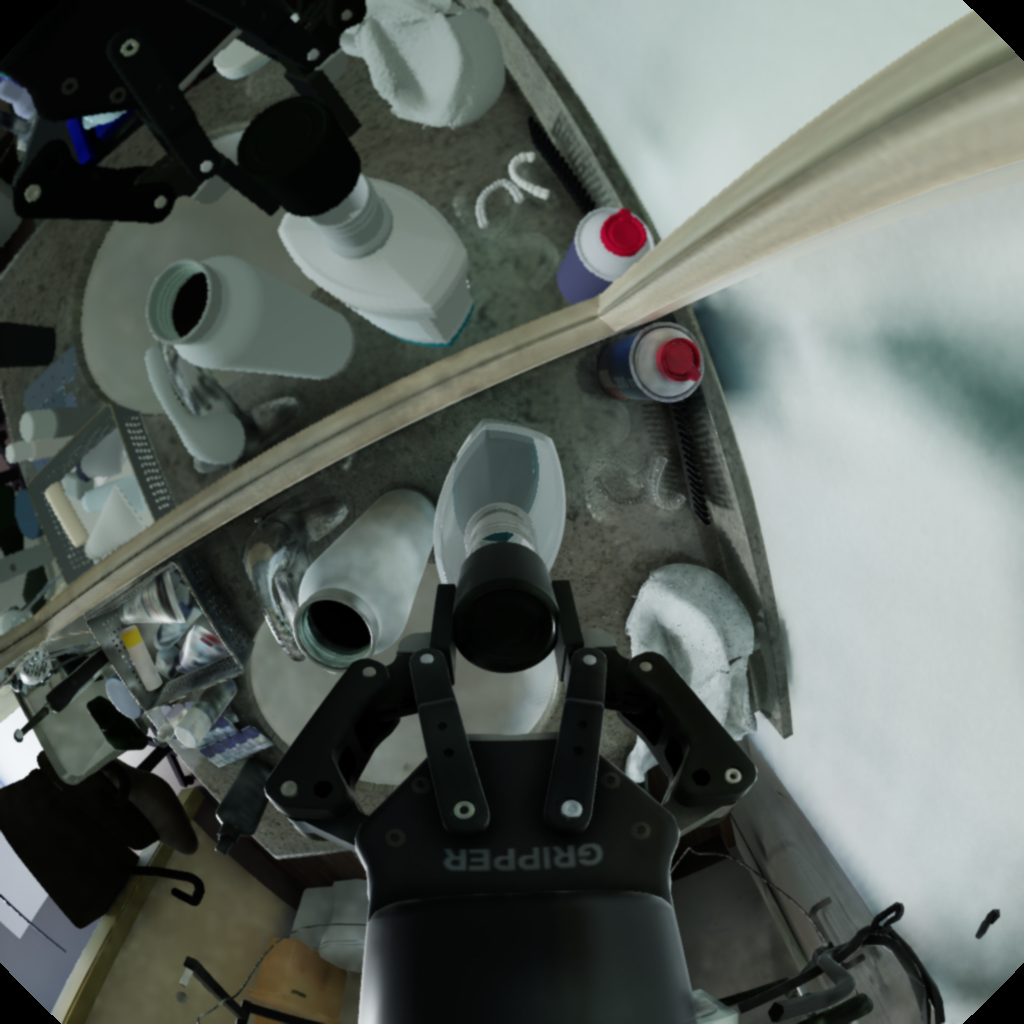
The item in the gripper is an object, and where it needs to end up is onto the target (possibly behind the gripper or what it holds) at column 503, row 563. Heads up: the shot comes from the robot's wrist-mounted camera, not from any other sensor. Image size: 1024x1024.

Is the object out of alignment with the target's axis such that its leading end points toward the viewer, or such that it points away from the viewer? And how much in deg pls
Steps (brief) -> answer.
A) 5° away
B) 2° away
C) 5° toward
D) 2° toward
If it were straight, the object would be seen about 23° from end-on
It's seen about 25° from end-on
Its rear end leans 25 - 23 = 2° away from the viewer, so its leading end points toward the viewer
Answer: D

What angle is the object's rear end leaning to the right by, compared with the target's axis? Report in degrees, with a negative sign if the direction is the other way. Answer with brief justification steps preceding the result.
Leading end at (503,584)
30 mm back along its center line: (505,617)
If it were straight, that would be at (505,614)
The difference has a component of 0.4 px to the left
At about 2.59 px/mm, that's 0.4 / 2.59 = 0.2 mm
Its rear end leans asin(0.2 / 30) = 0° that way
Answer: 0

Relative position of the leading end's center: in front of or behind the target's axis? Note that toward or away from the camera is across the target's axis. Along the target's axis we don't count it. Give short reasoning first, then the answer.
Leading end at (503,584), target at (503,563)
Gap along the axis ≈ 21.0 mm
Pushed straight on, it lands at (502,567)
Its miss has a component of 4.6 px away from the viewer
Scale that way ≈ 1.92 px/mm
Offset = 4.6 / 1.92 = 2.4 mm
Answer: Behind
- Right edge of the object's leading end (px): (549,580)
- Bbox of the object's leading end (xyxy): [457, 541, 549, 624]
